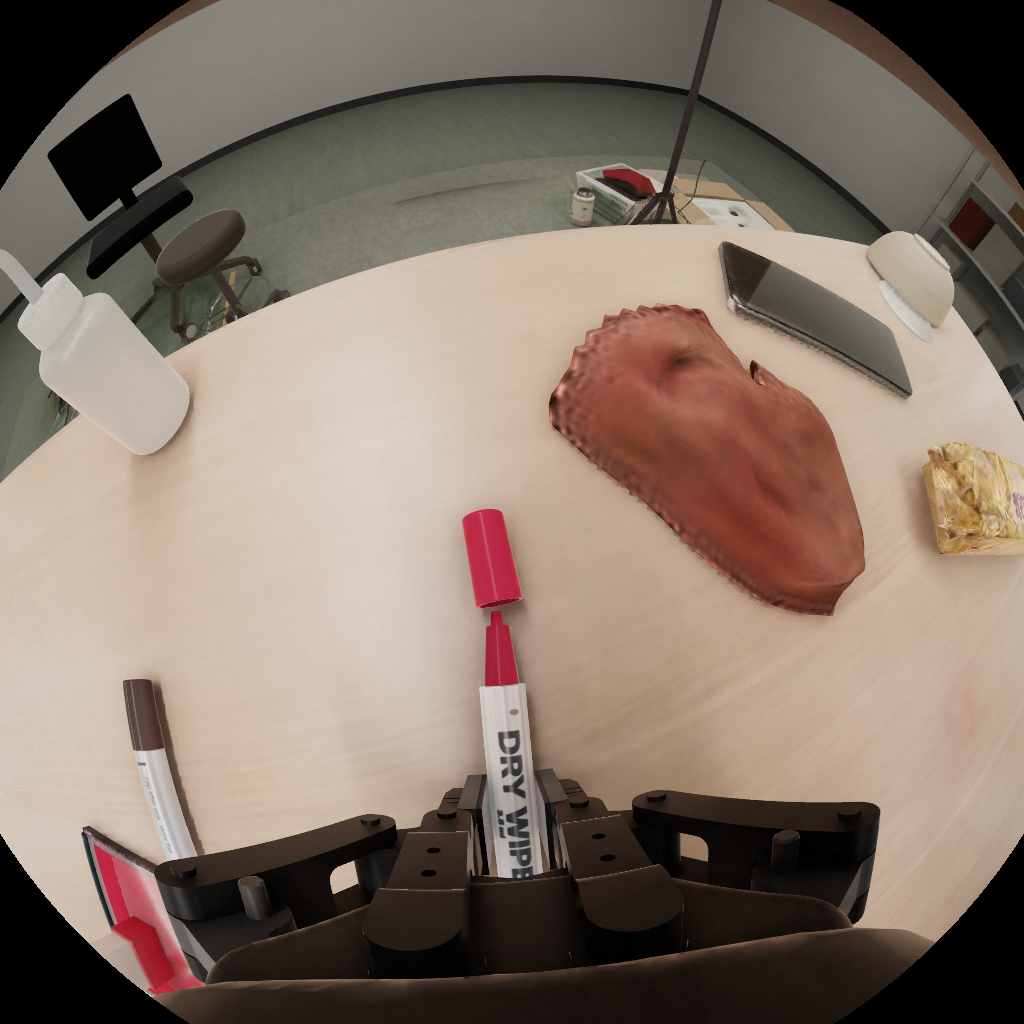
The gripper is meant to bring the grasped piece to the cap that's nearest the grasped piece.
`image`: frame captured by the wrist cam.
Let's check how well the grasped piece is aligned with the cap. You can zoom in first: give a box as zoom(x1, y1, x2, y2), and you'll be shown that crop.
zoom(390, 570, 530, 710)
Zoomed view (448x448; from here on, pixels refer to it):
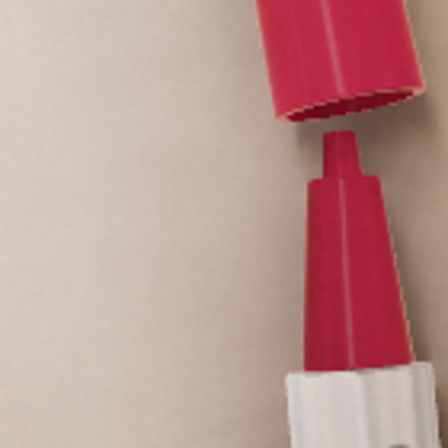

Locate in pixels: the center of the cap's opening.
(350, 105)

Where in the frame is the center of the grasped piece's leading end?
(339, 132)

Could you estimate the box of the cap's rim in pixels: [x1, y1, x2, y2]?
[285, 90, 415, 120]

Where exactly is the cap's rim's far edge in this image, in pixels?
(351, 113)

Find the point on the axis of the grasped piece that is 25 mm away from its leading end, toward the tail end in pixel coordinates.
(358, 362)

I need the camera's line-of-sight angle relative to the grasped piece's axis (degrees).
82.0°

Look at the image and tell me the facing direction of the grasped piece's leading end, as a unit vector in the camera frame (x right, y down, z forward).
[-0.09, -0.93, 0.37]

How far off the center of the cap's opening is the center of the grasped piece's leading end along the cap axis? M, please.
0.003 m

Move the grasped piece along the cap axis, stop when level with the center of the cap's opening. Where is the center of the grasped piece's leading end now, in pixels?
(334, 109)

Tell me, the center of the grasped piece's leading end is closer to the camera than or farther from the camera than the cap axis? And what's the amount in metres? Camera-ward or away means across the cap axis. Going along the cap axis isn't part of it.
Can't tell exactly from this view: probably between 0.002 m closer and 0.011 m farther. A closer look or another angle would help.

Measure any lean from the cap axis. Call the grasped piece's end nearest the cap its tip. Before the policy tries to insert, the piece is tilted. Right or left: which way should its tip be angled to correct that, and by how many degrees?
Left, 6.9 degrees

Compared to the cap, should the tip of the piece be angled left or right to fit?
Left.

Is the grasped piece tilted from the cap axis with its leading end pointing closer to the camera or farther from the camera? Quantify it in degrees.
Farther, 2.4°
